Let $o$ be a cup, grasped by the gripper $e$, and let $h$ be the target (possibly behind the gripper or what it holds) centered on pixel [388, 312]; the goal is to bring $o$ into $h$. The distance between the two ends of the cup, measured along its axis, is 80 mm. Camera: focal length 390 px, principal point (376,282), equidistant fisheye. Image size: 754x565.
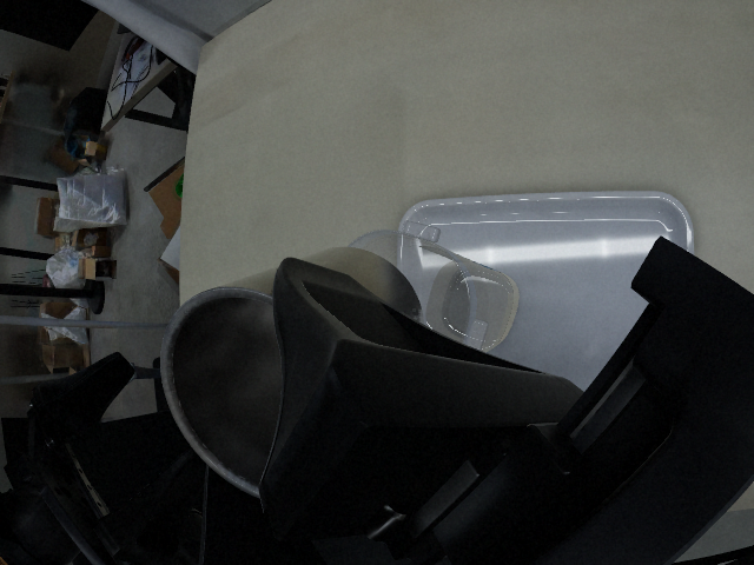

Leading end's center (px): (347,324)
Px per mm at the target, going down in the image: 2.1
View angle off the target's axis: 28 degrees
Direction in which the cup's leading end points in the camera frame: [0.27, -0.21, 0.94]
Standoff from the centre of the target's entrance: 18.6 mm
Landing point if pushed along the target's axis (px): (368,321)

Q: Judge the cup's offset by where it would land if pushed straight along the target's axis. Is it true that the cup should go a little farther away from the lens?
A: No

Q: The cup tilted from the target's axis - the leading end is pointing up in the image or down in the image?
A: Up

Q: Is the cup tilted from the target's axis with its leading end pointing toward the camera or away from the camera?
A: Away

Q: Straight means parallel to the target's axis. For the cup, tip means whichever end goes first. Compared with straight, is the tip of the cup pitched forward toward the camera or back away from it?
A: The tip is pitched back away from the camera.
